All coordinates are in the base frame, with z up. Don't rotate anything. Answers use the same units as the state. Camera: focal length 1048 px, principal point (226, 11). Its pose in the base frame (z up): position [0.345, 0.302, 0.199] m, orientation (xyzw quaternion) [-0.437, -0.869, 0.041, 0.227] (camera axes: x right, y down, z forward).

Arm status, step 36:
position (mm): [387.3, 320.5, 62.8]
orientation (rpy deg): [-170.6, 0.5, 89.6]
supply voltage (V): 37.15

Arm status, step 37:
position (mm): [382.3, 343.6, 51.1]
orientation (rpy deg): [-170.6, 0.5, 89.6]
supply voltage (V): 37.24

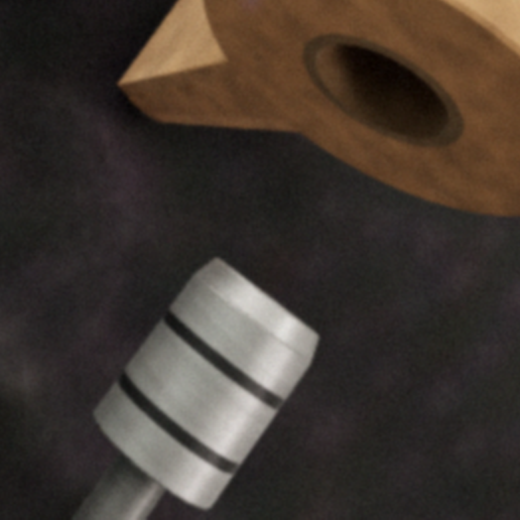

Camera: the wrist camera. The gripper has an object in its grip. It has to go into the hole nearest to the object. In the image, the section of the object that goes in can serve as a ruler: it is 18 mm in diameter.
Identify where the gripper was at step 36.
[387.3, 320.5, 62.8]
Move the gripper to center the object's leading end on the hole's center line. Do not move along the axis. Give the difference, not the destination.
[0.0, 0.1, -2.2]
